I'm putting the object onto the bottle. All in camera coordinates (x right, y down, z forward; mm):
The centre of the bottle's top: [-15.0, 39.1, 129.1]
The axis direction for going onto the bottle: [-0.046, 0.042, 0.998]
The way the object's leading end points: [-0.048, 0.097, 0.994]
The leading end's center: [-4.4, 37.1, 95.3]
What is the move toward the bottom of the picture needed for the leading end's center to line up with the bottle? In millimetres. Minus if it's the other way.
0.5
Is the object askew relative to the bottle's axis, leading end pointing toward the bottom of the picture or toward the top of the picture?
Down
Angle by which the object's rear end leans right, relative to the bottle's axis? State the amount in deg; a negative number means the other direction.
0
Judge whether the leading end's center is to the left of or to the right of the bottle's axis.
Right
